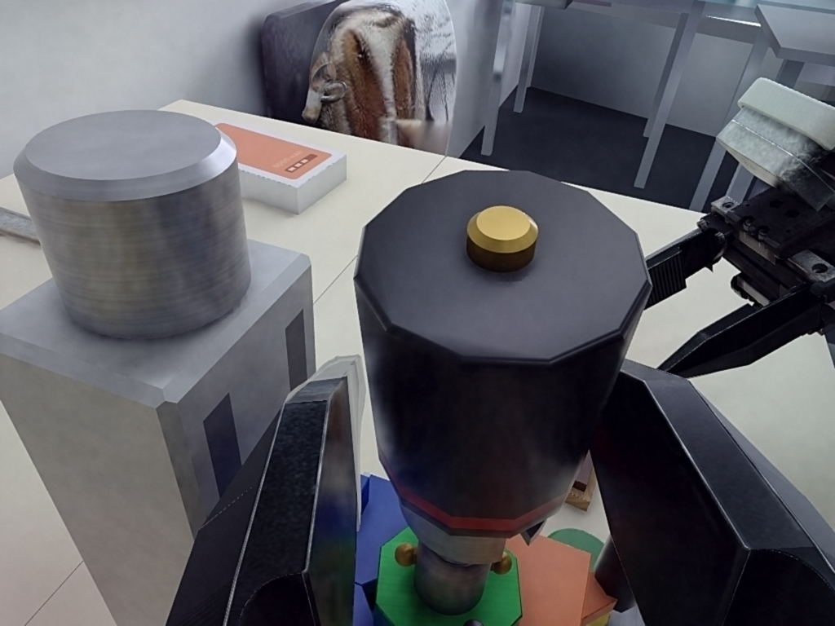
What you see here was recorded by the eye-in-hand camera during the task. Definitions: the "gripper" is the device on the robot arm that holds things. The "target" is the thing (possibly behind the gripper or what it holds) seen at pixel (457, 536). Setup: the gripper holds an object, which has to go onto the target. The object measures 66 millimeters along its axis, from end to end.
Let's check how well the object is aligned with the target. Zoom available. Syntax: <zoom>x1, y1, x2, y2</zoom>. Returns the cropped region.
<zoom>280, 206, 700, 626</zoom>
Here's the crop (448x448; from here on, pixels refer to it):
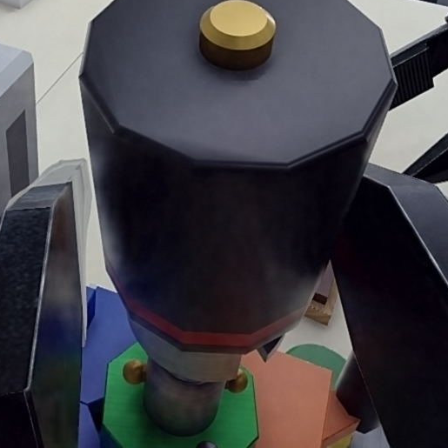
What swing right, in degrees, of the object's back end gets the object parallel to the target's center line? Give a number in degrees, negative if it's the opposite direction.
3
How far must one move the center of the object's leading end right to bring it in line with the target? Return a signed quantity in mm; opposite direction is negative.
-1.0
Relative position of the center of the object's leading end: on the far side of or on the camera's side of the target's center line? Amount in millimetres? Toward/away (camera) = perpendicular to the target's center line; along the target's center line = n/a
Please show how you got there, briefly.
Leading end at (207,298), target at (189,352)
Gap along the axis ≈ 6.6 mm
Pushed straight on, it lands at (202,319)
Its miss has a component of 34.8 px away from the camera
Scale that way ≈ 4.71 px/mm
Offset = 34.8 / 4.71 = 7.4 mm
=> far side, 7.4 mm
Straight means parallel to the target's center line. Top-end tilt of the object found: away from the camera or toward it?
The top end is tilted 11° toward the camera.
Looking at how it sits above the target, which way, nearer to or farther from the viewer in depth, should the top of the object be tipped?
Away from the viewer
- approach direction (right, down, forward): [-0.07, 0.79, 0.61]
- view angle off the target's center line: 32°
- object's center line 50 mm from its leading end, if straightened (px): (255,73)
